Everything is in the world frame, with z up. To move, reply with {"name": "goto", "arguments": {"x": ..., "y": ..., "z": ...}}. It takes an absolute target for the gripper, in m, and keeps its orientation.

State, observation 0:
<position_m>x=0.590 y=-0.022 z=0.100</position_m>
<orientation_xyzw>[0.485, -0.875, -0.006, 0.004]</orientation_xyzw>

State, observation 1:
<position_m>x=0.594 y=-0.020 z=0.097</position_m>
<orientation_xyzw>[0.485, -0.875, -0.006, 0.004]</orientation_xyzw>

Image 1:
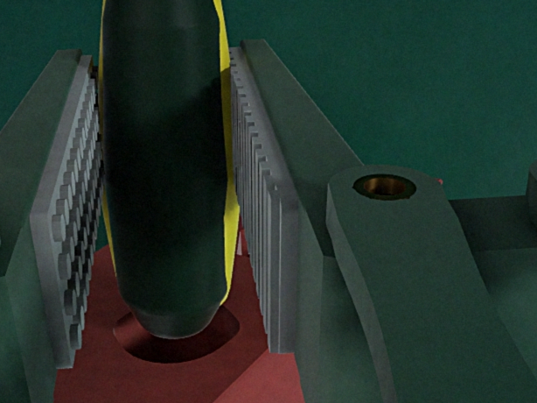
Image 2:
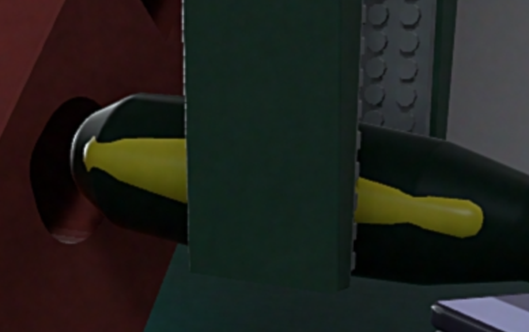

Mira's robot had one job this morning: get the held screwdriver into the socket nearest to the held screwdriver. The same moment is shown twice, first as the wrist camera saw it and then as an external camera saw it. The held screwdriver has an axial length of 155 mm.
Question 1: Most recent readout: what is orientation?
[0.485, -0.875, -0.006, 0.004]
